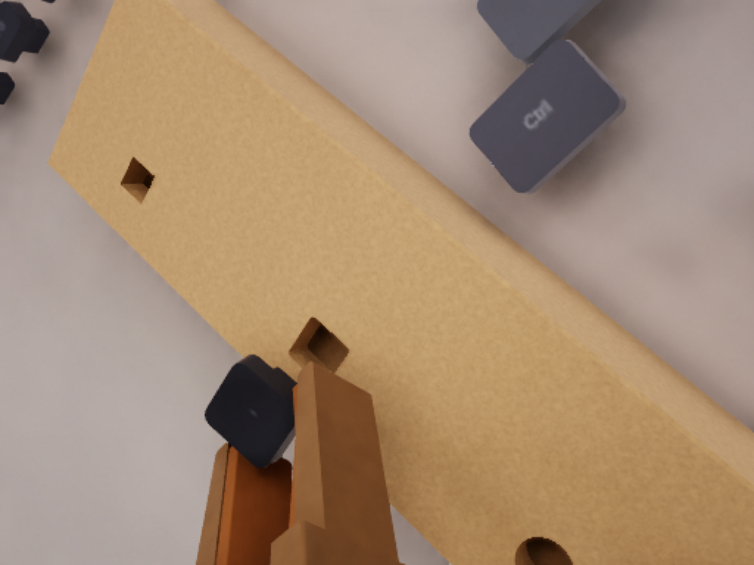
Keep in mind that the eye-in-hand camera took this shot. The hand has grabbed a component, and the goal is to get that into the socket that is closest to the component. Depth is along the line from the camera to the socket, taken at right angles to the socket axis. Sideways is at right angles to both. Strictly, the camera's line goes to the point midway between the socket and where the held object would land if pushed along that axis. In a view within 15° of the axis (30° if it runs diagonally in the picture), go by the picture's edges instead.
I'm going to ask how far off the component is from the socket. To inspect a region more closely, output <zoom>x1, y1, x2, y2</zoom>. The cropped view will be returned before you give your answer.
<zoom>190, 300, 400, 510</zoom>
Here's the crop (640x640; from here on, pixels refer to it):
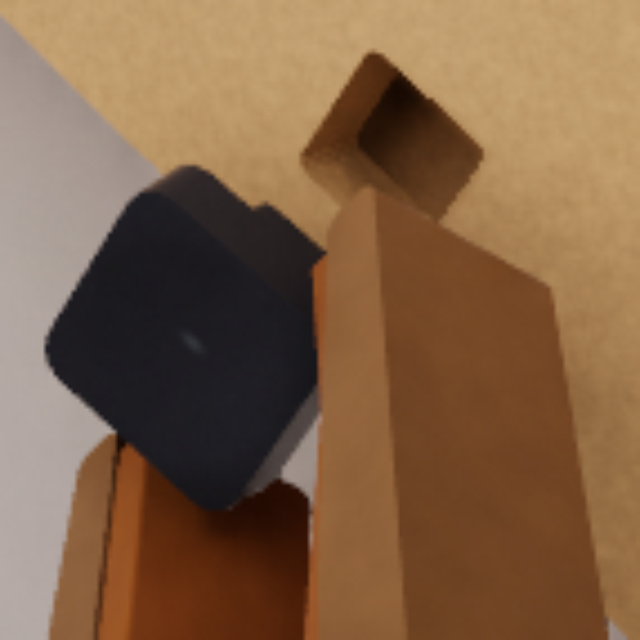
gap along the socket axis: 12 mm

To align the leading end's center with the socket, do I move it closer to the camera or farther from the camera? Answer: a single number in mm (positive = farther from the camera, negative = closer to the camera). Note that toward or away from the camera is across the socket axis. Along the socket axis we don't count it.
-3

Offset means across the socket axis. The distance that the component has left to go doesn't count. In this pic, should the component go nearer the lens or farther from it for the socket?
Nearer
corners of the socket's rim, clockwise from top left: x=371, y=44, x=487, y=152, x=406, y=270, x=295, y=163
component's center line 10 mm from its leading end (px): x=196, y=343
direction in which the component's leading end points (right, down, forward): [0.39, -0.18, 0.90]
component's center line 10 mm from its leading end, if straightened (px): x=183, y=335

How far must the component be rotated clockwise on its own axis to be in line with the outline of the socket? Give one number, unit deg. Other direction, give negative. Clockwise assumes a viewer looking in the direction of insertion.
0

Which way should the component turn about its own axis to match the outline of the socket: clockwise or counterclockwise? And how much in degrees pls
0°

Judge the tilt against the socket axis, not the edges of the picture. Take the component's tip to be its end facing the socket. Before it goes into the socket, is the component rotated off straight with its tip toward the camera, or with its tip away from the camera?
It's rotated with its tip away from the camera.

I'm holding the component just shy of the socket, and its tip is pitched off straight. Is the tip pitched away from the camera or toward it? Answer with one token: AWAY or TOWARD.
AWAY

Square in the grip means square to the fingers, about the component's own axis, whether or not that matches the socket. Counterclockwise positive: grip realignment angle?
-11°

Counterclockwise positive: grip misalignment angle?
+11°
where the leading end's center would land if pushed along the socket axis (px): x=381, y=244
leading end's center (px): x=281, y=290

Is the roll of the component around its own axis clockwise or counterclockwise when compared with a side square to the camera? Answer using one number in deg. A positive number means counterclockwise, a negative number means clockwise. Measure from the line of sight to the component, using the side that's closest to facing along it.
21
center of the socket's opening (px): x=389, y=157
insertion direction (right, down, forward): [0.47, -0.14, 0.87]

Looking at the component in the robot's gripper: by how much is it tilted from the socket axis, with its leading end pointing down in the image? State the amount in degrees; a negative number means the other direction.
-4
